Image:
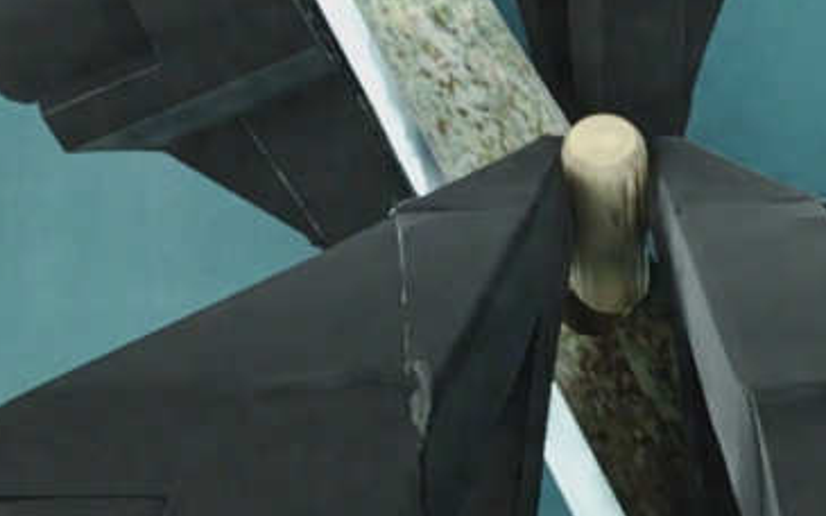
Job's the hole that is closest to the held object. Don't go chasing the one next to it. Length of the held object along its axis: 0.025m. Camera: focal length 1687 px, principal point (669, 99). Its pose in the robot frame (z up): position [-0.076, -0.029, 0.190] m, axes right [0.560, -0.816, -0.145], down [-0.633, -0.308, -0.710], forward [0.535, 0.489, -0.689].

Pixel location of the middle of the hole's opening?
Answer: (597, 303)
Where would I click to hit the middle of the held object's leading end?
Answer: (611, 289)
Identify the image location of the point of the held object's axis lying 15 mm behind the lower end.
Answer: (606, 201)
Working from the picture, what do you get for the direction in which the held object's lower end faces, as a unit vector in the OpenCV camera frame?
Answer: [0.00, 0.66, 0.75]
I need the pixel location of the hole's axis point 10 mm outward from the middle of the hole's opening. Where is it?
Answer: (580, 241)
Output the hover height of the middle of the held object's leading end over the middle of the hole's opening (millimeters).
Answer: 1
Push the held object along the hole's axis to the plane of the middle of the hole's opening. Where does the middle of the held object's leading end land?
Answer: (613, 298)
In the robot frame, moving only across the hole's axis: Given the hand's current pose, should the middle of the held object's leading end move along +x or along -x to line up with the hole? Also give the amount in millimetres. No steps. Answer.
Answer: 1 mm -x
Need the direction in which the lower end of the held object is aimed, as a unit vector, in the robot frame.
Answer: [-0.02, 0.16, -0.99]
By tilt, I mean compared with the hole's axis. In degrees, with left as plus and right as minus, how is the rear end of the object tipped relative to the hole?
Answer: -7°
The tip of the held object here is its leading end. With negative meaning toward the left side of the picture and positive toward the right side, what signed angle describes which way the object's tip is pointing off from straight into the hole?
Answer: -7°
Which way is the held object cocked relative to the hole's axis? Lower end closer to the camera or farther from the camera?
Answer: Farther
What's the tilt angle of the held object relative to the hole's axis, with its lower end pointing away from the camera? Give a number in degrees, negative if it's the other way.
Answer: 6
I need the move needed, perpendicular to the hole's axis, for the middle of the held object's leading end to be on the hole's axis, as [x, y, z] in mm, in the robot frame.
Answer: [-1.4, 1.1, 0.0]
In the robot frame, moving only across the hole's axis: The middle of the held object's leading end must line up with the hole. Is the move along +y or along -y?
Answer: +y
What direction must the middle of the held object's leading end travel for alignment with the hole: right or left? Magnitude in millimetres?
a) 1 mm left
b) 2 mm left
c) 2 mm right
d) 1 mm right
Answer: b
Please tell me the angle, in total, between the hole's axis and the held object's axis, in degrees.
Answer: 9
